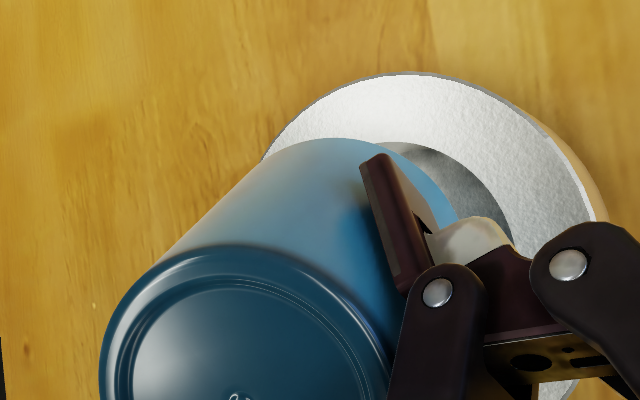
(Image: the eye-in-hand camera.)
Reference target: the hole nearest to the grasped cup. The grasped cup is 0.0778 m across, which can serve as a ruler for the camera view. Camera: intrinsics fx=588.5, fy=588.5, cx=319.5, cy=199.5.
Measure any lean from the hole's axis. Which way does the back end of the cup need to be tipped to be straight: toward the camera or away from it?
The back end needs to be tipped away from the camera.
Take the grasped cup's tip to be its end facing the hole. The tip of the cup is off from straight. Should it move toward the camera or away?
toward
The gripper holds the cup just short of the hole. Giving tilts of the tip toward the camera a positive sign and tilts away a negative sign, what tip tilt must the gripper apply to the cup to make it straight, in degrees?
+15°
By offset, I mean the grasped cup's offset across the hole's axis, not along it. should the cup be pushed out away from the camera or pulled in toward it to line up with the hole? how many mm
pulled in toward the camera, 9.5 mm
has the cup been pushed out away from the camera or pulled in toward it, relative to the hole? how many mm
pushed out away from the camera, 9.5 mm
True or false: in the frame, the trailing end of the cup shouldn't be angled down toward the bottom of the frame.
True
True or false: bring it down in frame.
True
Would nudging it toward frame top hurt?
Yes
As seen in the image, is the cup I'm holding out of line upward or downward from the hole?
upward
